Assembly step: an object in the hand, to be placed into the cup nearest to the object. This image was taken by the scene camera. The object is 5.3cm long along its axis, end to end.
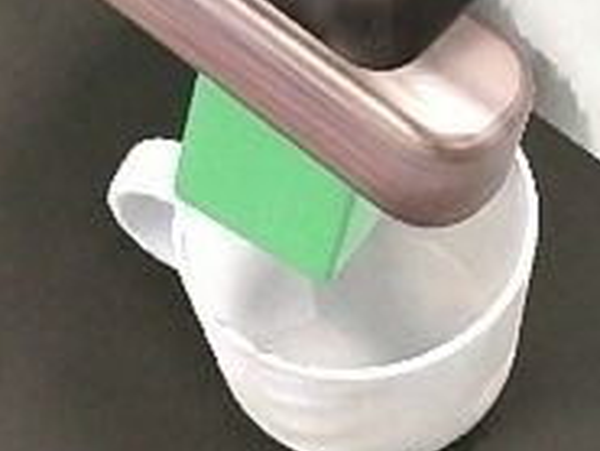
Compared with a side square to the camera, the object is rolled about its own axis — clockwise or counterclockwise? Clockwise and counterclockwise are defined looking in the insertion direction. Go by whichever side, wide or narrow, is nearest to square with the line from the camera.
clockwise
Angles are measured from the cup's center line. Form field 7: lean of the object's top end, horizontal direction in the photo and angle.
Right, 14°
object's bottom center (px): [294, 182]
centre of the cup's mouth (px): [353, 216]
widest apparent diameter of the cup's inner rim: 343 px
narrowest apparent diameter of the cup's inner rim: 298 px
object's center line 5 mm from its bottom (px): [298, 165]
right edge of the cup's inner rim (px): [524, 193]
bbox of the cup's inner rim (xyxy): [184, 70, 526, 370]
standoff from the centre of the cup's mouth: 14 mm
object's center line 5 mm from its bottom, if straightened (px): [292, 168]
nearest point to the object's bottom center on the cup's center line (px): [349, 178]
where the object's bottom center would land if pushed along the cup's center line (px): [299, 220]
